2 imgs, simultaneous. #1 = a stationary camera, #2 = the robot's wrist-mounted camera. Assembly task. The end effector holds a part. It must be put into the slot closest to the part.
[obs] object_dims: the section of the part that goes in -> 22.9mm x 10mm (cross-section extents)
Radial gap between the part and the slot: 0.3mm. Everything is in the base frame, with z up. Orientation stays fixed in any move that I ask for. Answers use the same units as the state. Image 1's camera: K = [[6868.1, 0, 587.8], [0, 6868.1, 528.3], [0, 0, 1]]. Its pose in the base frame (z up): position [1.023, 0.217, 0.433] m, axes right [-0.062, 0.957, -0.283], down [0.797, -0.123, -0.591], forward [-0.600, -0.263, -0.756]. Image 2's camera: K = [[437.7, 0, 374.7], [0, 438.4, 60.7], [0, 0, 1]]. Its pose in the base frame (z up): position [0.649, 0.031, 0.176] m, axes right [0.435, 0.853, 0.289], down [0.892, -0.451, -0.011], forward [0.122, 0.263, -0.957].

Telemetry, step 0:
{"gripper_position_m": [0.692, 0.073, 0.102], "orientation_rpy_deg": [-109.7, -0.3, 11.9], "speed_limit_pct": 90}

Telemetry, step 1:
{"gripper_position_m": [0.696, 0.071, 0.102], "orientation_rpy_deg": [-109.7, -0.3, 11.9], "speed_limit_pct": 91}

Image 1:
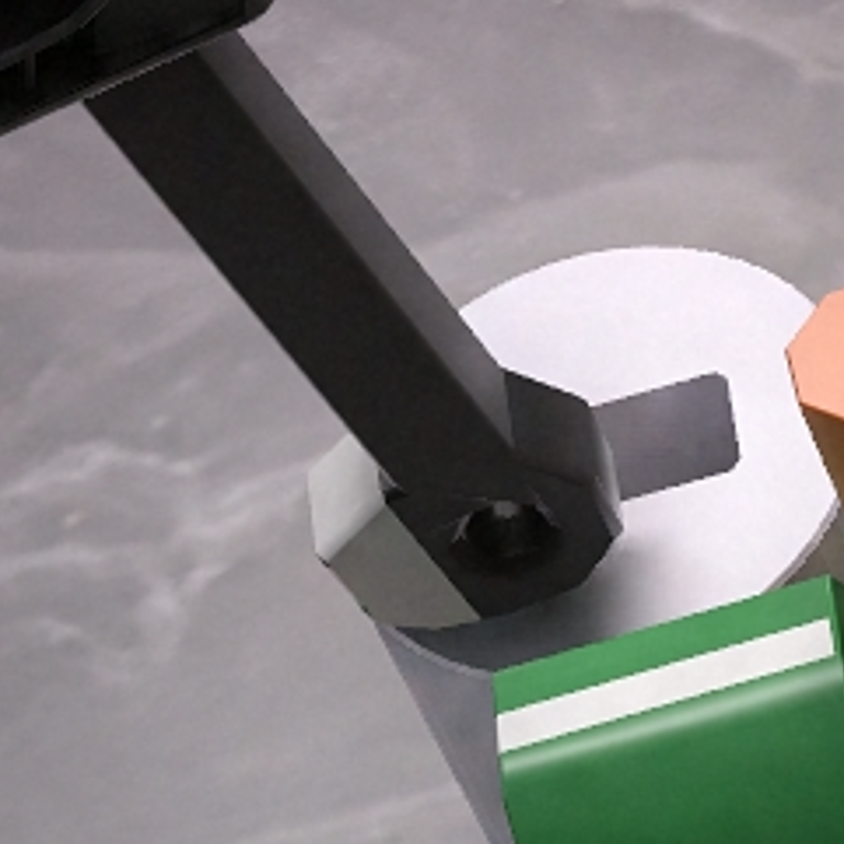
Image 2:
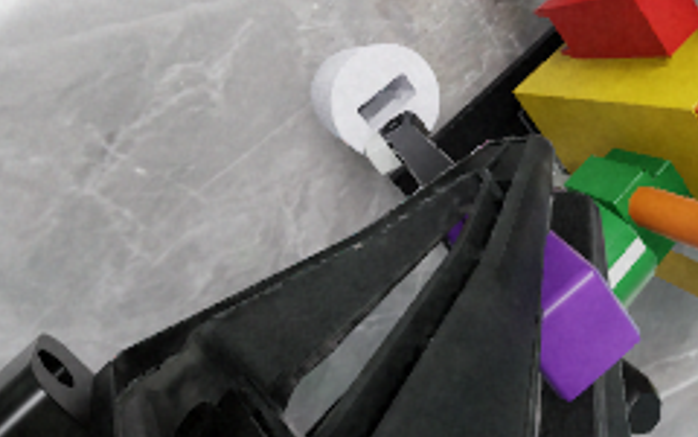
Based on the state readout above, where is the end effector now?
[0.696, 0.071, 0.102]
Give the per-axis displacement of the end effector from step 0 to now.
[0.004, -0.002, 0.000]
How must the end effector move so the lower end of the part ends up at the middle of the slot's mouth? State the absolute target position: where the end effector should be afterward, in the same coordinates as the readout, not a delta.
[0.685, 0.076, 0.100]
